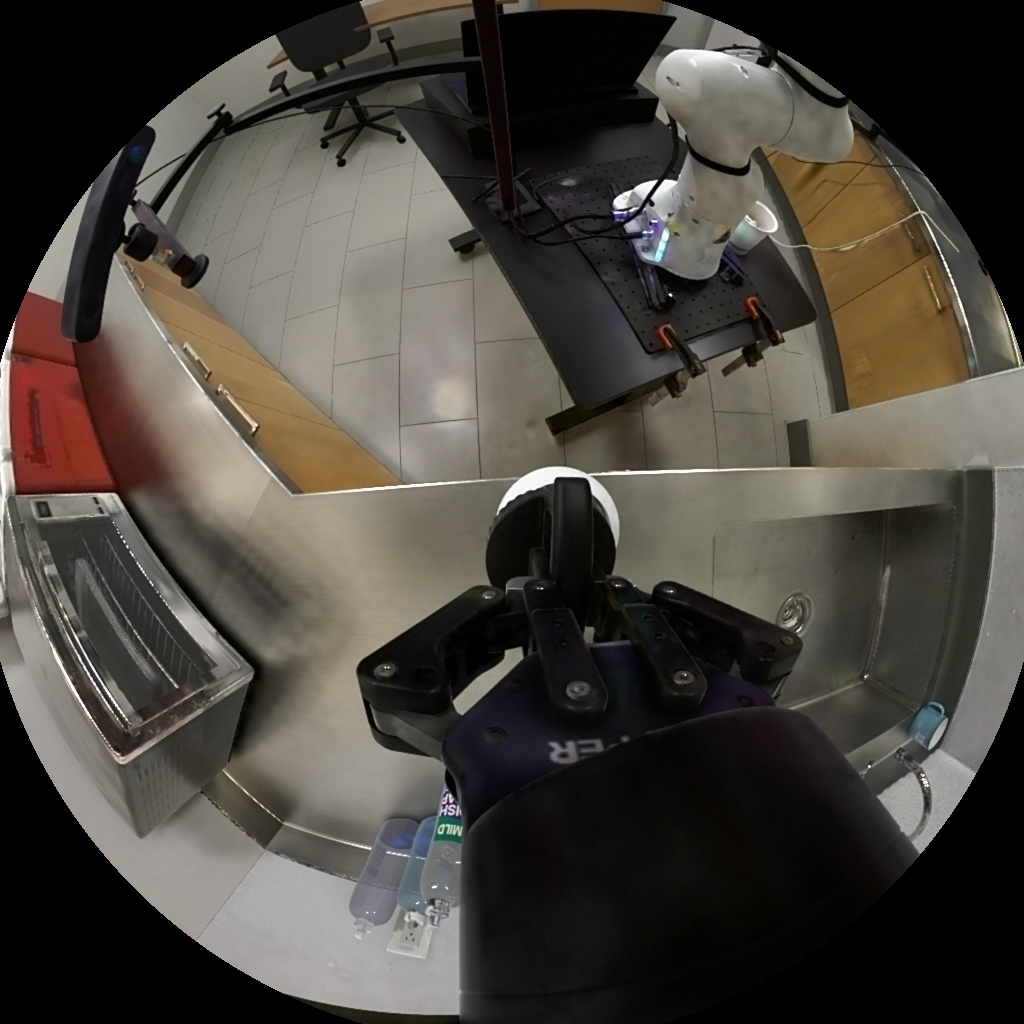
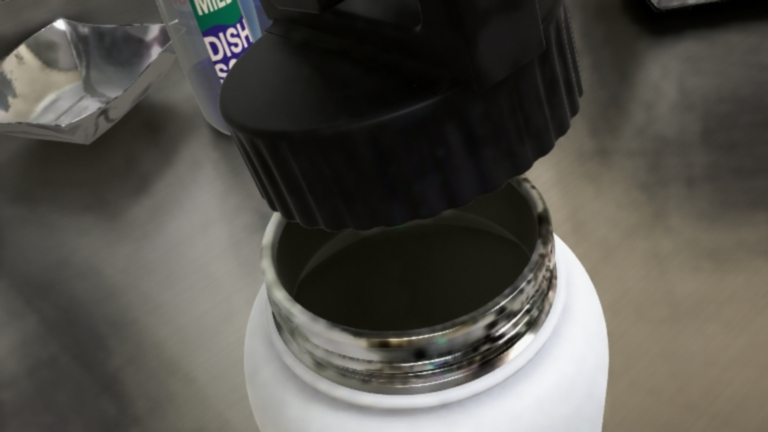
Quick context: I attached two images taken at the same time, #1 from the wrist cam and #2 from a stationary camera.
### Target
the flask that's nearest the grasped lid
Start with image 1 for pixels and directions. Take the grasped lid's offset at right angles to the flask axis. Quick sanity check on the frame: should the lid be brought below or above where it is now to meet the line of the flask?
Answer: Above

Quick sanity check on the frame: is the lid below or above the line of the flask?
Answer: Below

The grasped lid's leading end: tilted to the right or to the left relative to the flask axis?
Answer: left

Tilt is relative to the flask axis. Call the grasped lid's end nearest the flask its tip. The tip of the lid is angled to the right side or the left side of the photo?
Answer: It is angled to the left side.

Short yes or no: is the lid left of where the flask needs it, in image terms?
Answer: Yes

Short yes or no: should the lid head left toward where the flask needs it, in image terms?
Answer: No

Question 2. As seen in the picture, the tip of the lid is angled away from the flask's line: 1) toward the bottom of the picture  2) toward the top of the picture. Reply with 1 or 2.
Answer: 2

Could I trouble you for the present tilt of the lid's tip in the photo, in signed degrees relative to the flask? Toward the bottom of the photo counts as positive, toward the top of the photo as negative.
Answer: -9°

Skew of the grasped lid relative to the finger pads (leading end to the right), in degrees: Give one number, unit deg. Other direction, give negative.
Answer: -1
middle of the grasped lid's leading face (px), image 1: x=546, y=547
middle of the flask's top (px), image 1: x=562, y=535
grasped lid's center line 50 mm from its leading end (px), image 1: x=565, y=581
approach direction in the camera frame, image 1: [0.05, -0.05, 1.00]
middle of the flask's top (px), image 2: x=402, y=224
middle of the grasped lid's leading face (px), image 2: x=414, y=123
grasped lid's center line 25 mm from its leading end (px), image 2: x=372, y=14
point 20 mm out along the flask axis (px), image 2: x=389, y=149
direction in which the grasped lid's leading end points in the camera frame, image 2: [0.34, 0.74, 0.58]
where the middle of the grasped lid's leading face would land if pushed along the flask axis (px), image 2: x=423, y=192
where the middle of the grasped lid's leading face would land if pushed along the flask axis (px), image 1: x=545, y=543
